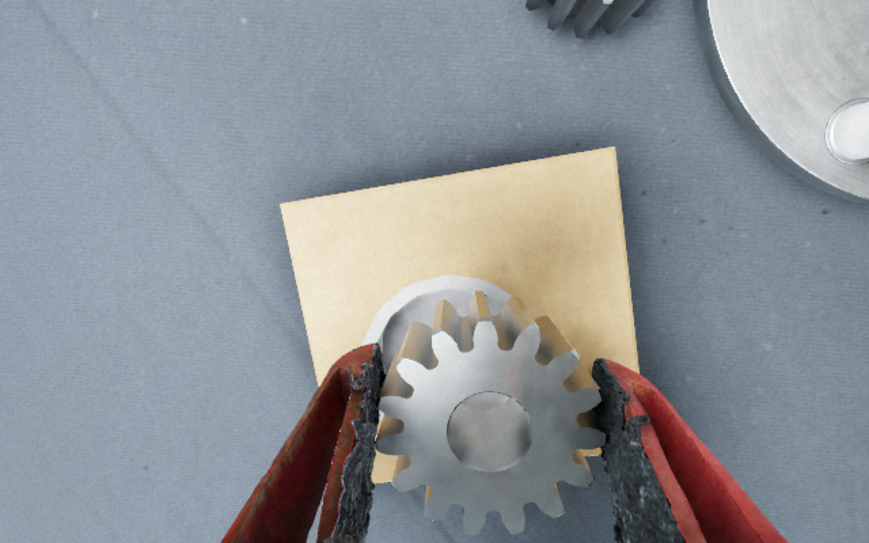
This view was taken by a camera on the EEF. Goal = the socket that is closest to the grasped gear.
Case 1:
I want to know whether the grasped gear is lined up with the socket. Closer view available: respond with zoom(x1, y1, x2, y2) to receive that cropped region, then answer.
zoom(350, 120, 750, 520)
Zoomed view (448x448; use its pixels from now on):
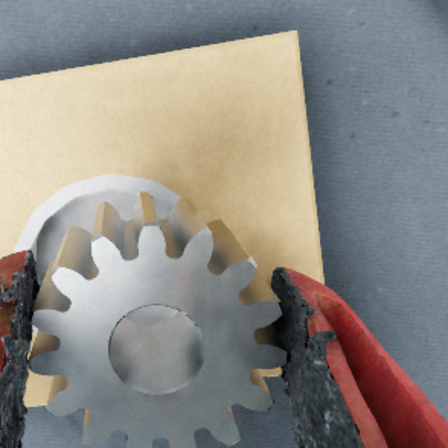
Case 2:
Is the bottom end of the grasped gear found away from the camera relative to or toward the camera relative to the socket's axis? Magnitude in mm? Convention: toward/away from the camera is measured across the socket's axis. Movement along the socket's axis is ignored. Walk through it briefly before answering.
Leading end at [148, 290], socket at [115, 277]
Gap along the axis ≈ 18.5 mm
Pushed straight in, it lands at [144, 262]
Its miss has a component of 13.9 px toward the camera
Scale that way ≈ 3.92 px/mm
Offset = 13.9 / 3.92 = 3.5 mm
=> toward, 3.5 mm
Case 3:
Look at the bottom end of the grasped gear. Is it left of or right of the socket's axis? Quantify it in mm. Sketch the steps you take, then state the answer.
Leading end at [148, 290], socket at [115, 277]
Gap along the axis ≈ 18.5 mm
Pushed straight in, it lands at [144, 262]
Its miss has a component of 29.4 px right
Scale that way ≈ 4.11 px/mm
Offset = 29.4 / 4.11 = 7.2 mm
=> right, 7.2 mm
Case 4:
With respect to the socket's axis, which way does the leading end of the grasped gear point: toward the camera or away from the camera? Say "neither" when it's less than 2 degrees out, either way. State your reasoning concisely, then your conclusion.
If it were straight, the grasped gear would be seen about 22° from end-on
It's seen about 22° from end-on
Its back end leans 22 - 22 = 0°
=> neither
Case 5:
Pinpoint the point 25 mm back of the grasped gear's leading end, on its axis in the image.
[156, 349]
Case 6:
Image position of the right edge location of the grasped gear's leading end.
[251, 286]
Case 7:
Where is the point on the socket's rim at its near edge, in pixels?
[109, 188]
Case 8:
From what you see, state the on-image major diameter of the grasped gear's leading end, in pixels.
203 px
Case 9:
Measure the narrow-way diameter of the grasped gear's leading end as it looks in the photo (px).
191 px
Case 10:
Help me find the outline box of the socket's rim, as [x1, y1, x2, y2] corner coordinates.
[26, 189, 205, 360]
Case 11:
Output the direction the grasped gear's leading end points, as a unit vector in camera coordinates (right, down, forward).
[0.05, -0.15, 0.99]
